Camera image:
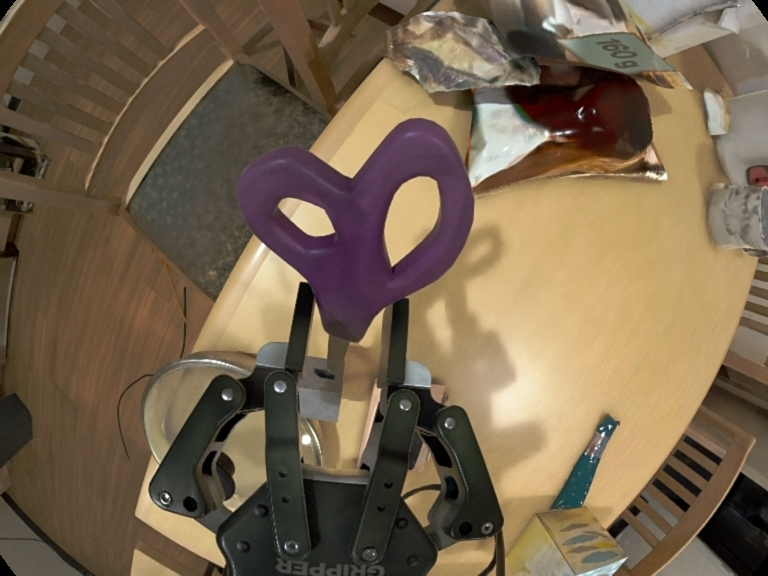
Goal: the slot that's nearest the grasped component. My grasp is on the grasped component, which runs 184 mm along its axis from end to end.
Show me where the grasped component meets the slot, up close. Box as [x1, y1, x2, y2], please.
[280, 320, 380, 420]
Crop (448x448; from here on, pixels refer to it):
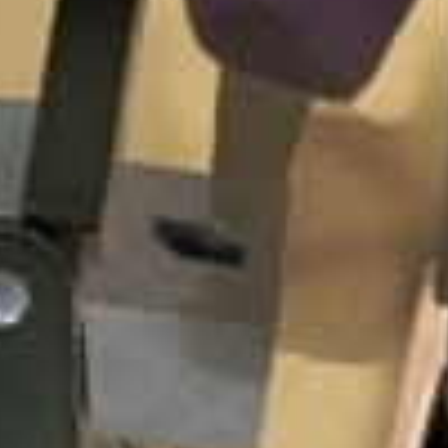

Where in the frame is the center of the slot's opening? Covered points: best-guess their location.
(199, 242)

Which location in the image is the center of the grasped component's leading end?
(237, 225)

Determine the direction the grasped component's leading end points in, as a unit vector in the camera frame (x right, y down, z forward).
[-0.19, 0.53, 0.83]

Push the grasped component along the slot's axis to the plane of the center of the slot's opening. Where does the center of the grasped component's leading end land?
(233, 264)

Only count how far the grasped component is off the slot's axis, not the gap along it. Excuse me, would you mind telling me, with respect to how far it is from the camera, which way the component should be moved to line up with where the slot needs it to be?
Farther from the camera

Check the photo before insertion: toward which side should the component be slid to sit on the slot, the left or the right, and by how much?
The left, 5.9 mm

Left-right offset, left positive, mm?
-5.9 mm

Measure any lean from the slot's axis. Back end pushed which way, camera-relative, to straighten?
Away from the camera.

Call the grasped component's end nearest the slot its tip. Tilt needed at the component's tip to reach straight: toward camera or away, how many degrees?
Toward, 17°
